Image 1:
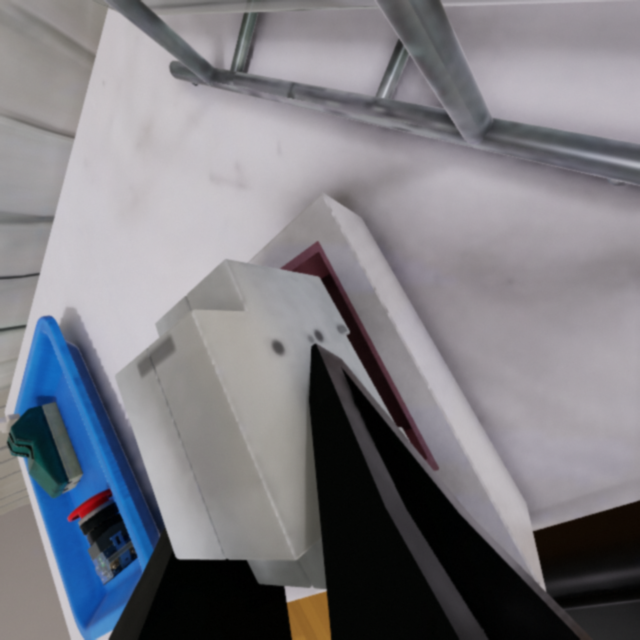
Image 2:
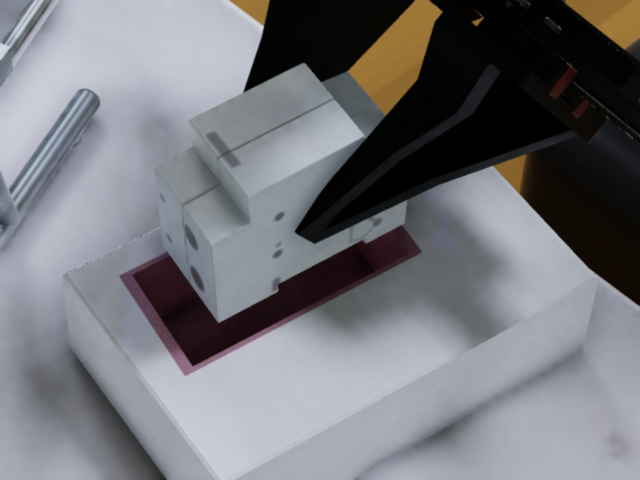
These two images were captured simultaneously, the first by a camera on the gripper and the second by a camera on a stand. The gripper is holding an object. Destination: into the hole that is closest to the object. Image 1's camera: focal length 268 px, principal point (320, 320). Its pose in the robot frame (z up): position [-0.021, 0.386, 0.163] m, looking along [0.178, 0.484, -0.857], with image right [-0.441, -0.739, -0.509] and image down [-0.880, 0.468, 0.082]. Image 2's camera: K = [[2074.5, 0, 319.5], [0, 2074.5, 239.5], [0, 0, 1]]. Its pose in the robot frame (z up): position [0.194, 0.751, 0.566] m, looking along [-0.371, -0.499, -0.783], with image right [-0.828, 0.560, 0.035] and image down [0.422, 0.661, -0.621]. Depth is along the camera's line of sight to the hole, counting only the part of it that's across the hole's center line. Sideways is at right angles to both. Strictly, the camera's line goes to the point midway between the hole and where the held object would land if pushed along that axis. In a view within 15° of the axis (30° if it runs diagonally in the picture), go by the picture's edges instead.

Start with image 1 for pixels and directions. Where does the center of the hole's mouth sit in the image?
(325, 366)
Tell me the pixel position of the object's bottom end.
(329, 384)
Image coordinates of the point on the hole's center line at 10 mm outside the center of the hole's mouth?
(310, 372)
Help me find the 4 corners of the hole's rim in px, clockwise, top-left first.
(251, 299), (316, 246), (428, 458), (334, 480)
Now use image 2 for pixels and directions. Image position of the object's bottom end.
(284, 235)
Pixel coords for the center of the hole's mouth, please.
(271, 263)
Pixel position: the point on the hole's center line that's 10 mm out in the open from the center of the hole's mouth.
(272, 243)
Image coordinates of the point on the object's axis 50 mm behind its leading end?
(291, 121)
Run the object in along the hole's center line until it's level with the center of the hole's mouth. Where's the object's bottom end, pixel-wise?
(284, 249)
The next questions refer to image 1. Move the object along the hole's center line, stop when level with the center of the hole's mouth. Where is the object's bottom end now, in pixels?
(338, 378)
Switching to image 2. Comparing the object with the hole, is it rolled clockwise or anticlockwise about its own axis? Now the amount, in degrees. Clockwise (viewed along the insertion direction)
anticlockwise, 1°
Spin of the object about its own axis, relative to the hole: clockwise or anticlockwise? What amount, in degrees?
anticlockwise, 1°
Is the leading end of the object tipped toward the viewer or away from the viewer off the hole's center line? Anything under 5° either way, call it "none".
none
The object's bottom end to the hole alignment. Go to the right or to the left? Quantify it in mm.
left, 3.6 mm
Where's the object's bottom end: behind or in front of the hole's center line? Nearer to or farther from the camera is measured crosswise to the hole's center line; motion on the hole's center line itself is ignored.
behind
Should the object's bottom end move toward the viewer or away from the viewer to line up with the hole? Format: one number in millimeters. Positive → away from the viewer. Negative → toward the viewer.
-5.5
